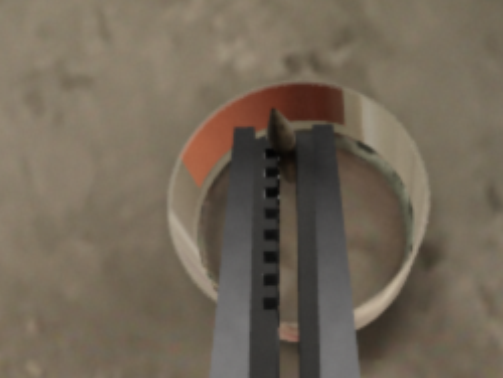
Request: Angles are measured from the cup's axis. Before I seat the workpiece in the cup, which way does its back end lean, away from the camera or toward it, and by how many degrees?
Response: Toward the camera, by 11.8 degrees.
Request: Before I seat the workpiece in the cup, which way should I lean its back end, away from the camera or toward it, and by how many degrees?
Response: Away from the camera, by 11.8 degrees.
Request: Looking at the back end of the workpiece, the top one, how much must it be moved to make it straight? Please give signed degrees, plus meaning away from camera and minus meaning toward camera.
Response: +11.8°
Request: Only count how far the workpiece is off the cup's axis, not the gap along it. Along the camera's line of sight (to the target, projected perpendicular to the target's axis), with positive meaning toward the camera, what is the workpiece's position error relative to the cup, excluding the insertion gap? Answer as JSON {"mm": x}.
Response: {"mm": -4.9}
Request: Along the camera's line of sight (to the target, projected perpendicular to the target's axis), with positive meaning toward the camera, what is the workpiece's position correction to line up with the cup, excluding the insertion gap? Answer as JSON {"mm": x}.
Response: {"mm": 4.9}
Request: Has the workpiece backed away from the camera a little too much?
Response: Yes
